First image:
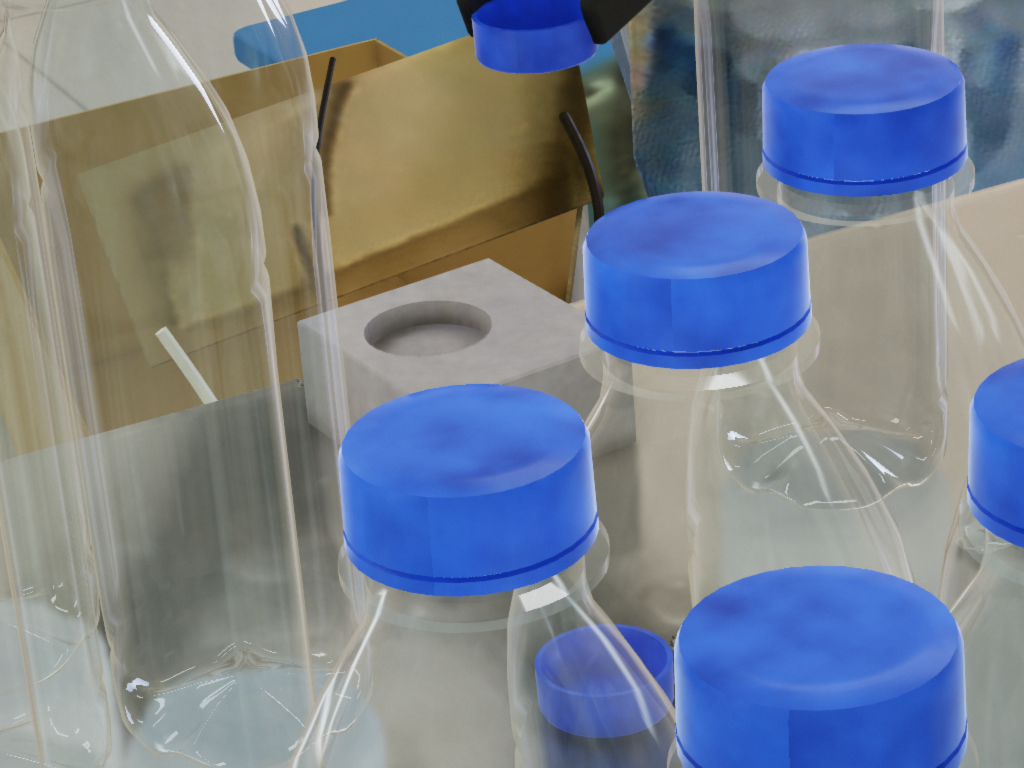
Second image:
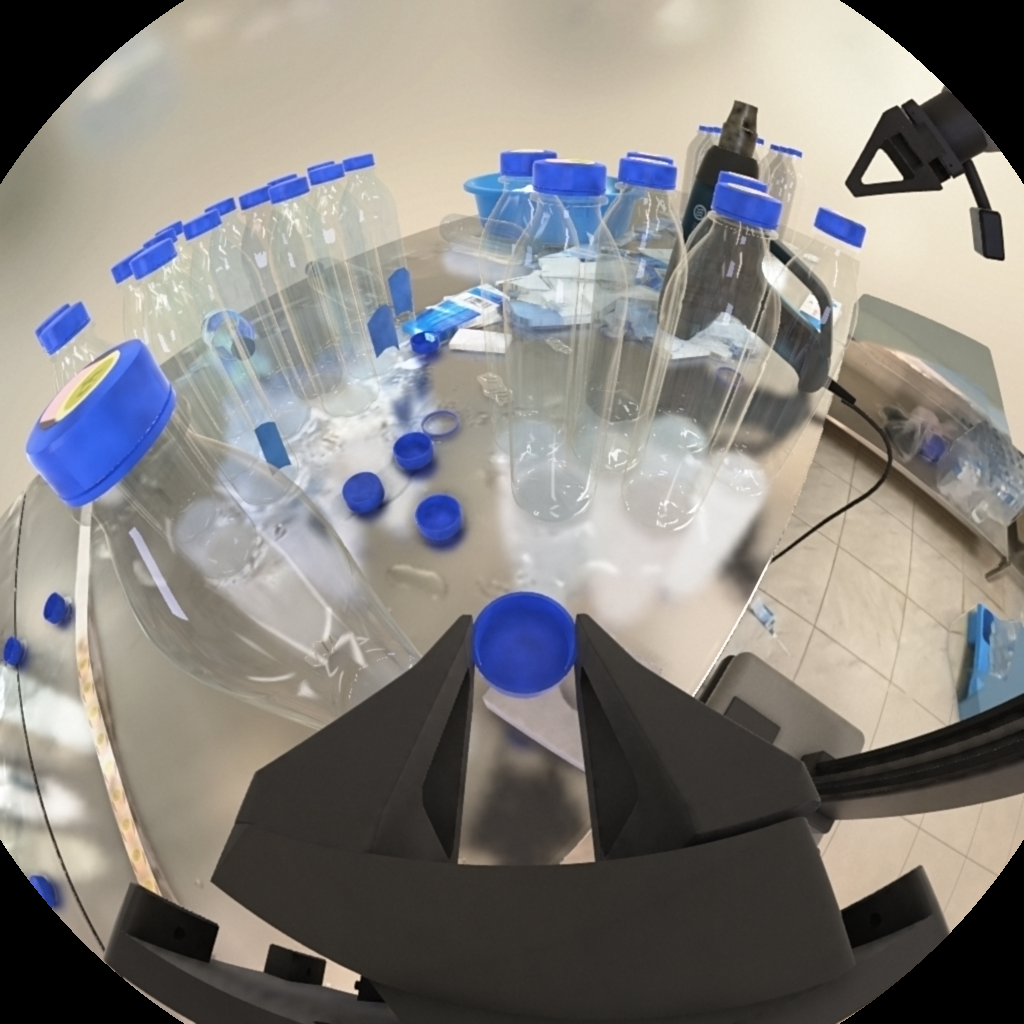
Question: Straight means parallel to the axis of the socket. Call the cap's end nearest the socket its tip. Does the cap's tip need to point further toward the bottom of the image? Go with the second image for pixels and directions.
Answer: Yes

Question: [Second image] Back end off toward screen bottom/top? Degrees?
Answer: Toward screen bottom, 1.6°

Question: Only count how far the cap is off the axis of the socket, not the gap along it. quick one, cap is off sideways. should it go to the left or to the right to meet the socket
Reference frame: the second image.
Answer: to the right

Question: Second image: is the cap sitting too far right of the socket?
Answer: no

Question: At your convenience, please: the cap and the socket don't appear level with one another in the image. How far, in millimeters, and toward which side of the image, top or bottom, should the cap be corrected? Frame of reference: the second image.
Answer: Toward the top, 6.2 mm

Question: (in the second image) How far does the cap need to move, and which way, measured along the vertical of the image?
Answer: 6.2 mm toward the top

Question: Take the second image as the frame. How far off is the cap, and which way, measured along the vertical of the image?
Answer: 6.2 mm toward the bottom
